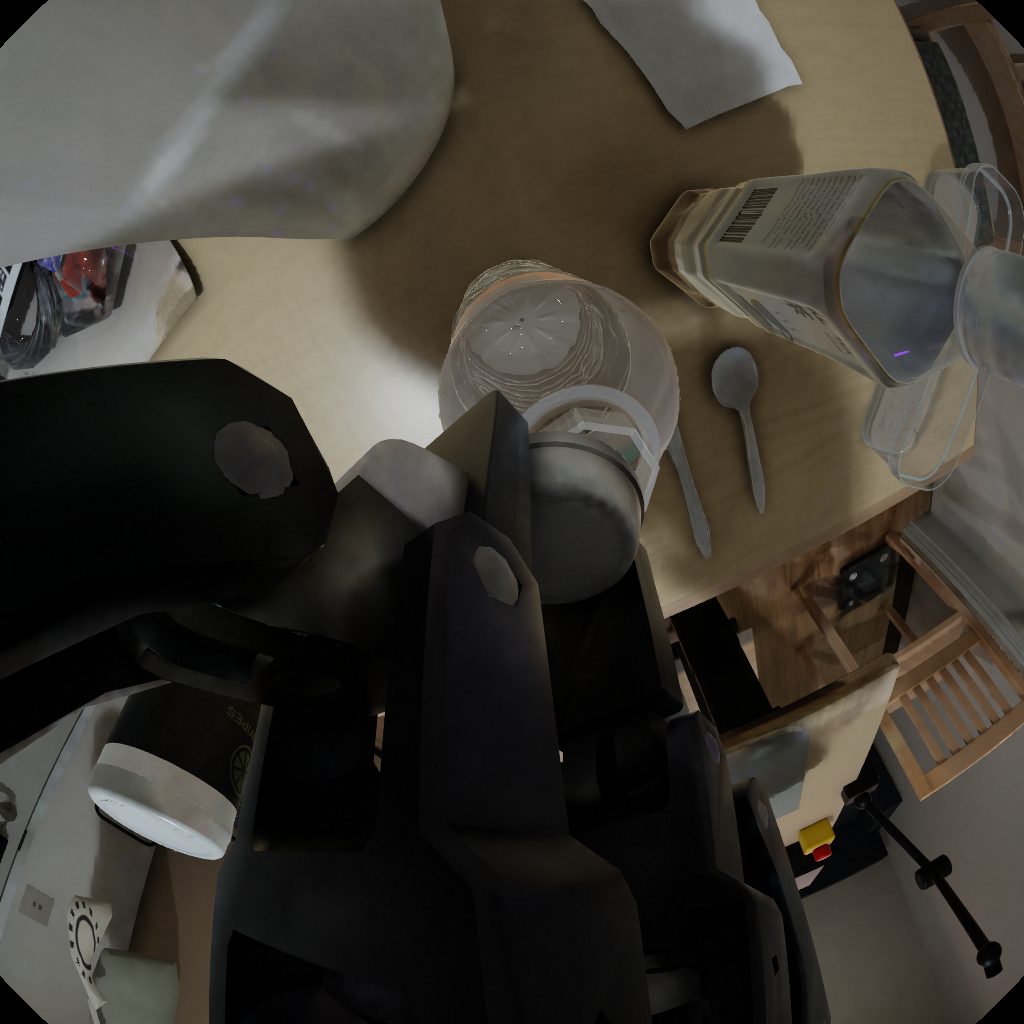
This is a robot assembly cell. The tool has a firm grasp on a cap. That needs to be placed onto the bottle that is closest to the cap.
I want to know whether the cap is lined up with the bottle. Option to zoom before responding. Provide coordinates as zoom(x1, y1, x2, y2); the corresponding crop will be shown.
zoom(320, 280, 750, 710)
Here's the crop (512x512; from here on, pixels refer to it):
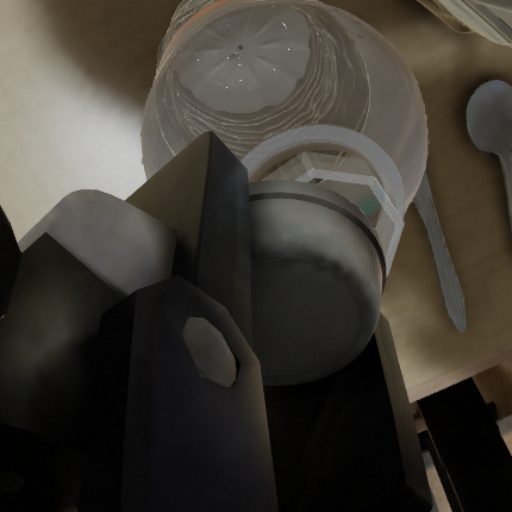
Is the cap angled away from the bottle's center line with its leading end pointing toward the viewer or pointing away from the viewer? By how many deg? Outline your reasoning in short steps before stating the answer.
Leading end at (278, 269)
10 mm back along its center line: (277, 318)
If it were straight, that would be at (287, 309)
The difference has a component of 5.4 px away from the viewer
At about 6.28 px/mm, that's 5.4 / 6.28 = 0.9 mm
Its rear end leans asin(0.9 / 10) = 5° that way, so its leading end points toward the viewer
Answer: Toward, 5 degrees
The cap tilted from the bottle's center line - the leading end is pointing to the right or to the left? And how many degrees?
Right, 10 degrees
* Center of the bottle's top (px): (327, 242)
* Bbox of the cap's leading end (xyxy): [173, 179, 383, 341]
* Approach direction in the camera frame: [-0.05, -0.53, 0.85]
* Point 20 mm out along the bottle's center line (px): (359, 322)
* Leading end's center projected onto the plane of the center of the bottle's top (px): (273, 251)
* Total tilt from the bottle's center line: 11 degrees
